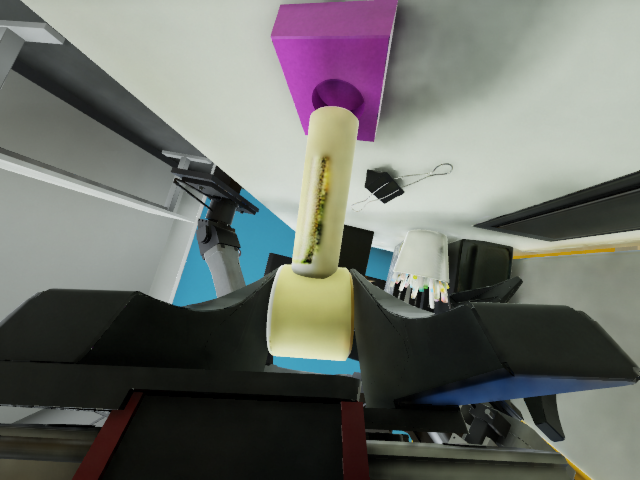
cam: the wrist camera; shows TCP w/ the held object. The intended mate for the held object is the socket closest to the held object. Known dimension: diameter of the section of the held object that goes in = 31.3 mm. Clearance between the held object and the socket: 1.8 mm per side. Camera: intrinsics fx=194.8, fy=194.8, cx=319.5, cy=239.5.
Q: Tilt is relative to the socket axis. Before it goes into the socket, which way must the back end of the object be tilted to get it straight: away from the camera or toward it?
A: The back end must be tilted 13° toward the camera.
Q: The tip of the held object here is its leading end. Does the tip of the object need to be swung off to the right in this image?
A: Yes.
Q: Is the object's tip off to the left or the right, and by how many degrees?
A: The left, 9°
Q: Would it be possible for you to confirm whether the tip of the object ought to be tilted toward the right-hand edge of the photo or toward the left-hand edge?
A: It ought to be tilted toward the right-hand edge.
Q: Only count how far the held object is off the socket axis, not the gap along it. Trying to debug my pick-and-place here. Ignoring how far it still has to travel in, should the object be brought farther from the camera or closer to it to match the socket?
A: Farther
